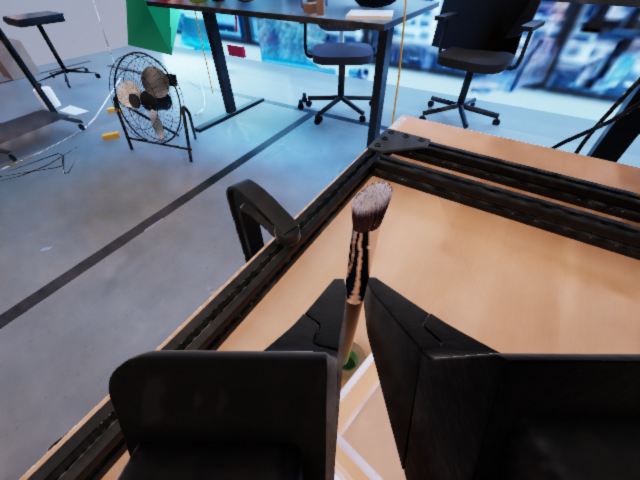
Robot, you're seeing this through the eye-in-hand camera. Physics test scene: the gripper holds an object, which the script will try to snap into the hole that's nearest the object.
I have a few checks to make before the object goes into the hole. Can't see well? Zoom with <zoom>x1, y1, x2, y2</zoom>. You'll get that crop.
<zoom>290, 290, 390, 390</zoom>
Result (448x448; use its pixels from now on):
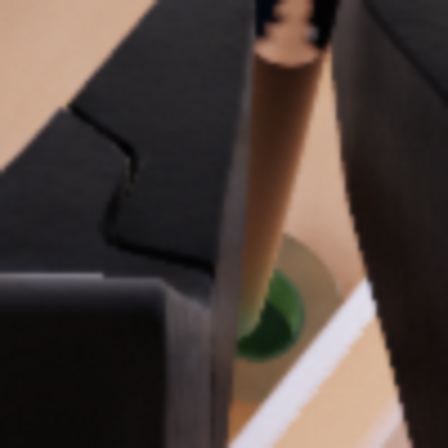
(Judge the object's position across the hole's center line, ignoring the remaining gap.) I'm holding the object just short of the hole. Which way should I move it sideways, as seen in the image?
Right.
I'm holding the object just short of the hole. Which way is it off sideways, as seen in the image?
Left.
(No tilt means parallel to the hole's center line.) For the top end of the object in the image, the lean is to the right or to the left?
right
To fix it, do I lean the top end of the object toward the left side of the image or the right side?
Left side
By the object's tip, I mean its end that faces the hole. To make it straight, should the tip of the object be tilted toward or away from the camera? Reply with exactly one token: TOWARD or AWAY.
TOWARD
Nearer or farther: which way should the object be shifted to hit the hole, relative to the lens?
Farther
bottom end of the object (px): (234, 315)
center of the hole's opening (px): (254, 310)
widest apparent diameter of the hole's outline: 92 px
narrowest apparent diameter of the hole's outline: 86 px
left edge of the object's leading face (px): (210, 311)
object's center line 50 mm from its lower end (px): (260, 177)
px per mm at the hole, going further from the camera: 7.2
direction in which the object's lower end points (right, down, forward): [0.00, 0.62, 0.78]
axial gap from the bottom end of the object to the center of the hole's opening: 1.8 mm
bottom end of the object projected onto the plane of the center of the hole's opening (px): (233, 320)
